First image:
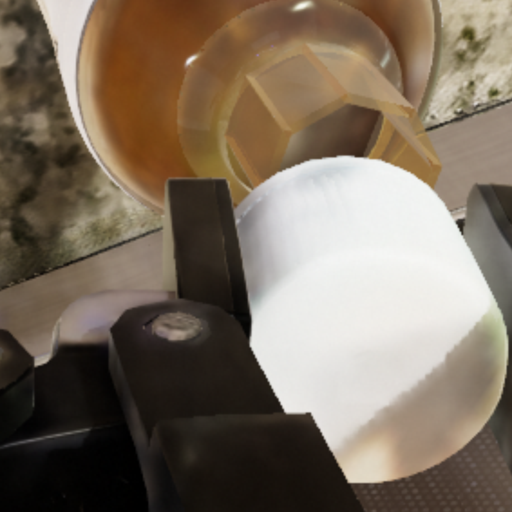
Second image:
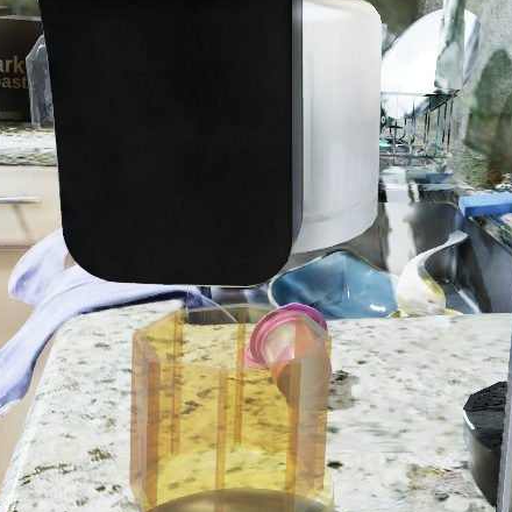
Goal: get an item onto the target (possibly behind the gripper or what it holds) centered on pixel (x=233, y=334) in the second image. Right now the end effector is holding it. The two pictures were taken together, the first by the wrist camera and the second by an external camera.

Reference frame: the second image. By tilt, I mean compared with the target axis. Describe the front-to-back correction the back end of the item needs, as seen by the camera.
Leaning away from the camera
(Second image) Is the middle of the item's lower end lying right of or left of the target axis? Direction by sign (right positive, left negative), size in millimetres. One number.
1
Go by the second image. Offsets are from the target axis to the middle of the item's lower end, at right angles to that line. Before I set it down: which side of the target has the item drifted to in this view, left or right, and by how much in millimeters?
Right, 1 millimeter
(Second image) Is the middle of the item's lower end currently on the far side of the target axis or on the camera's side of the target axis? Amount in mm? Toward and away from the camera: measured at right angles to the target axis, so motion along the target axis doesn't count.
camera's side, 8 mm
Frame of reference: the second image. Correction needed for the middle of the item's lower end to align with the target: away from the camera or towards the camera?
away
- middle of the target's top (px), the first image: [351, 180]
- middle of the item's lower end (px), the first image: [337, 269]
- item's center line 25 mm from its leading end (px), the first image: [369, 386]
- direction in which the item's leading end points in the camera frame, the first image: [0.00, -0.43, 0.90]
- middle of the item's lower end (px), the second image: [249, 202]
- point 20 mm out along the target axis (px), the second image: [239, 186]
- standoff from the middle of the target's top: 20 mm
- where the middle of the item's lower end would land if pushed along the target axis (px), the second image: [242, 358]
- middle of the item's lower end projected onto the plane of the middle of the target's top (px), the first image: [294, 202]
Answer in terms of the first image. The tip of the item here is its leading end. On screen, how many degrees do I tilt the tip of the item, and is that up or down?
2.0°, down
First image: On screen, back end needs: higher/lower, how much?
Higher, 2.0°
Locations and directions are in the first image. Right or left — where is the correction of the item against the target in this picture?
Right
